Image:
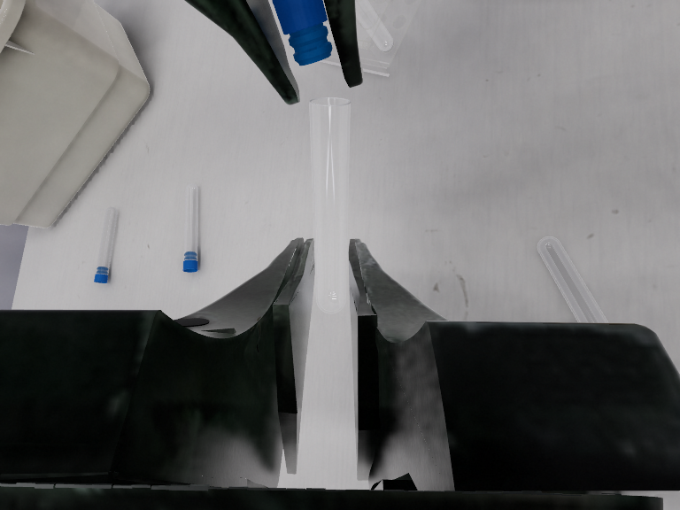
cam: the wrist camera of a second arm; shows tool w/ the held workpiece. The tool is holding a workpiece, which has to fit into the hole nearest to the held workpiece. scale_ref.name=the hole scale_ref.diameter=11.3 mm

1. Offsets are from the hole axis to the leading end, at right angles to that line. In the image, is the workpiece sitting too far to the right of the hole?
No
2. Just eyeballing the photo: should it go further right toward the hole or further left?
It should go further right.
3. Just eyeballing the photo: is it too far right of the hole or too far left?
It's too far left.
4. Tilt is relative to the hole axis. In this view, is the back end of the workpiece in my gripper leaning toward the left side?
Yes
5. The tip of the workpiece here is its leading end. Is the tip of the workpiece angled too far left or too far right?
Too far right
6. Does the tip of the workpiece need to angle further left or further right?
Further left
